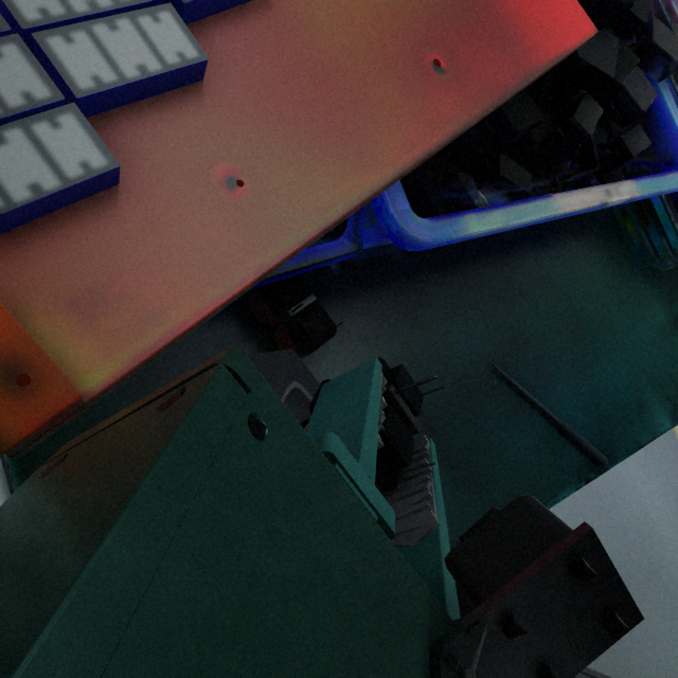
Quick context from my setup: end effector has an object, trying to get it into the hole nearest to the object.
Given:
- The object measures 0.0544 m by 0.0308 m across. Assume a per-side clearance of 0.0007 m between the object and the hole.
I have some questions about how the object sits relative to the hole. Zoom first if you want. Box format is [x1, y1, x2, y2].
[180, 290, 510, 620]
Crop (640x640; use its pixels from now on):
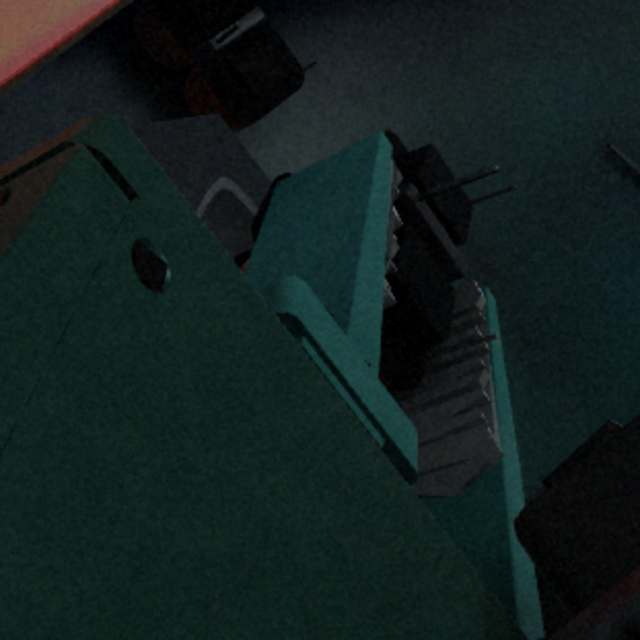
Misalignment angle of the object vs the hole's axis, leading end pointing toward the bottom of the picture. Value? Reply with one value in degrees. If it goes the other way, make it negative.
-0.7
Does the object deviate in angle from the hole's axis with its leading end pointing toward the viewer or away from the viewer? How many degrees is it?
1.1° away
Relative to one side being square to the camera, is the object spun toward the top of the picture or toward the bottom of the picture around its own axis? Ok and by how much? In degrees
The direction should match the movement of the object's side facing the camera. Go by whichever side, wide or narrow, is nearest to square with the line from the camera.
32.0° down
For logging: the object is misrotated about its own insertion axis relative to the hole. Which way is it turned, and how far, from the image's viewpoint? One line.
clockwise 1.6 degrees
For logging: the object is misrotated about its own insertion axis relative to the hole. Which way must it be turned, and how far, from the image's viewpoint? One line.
counterclockwise 1.6 degrees
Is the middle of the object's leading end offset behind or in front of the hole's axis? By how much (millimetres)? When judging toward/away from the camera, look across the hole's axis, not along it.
3.1 mm in front
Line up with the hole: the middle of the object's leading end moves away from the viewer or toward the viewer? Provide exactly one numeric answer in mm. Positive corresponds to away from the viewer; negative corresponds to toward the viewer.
+3.1
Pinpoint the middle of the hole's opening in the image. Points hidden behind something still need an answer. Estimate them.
(226, 301)
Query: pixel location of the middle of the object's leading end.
(283, 289)
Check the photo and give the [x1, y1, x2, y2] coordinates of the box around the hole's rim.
[146, 190, 289, 434]
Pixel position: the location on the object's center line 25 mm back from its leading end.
(381, 254)
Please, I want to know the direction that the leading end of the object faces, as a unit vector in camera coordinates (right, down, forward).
[-0.79, 0.38, 0.48]
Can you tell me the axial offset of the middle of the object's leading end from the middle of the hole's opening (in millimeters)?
17.2
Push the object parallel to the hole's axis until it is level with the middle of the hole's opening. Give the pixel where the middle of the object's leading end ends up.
(221, 312)
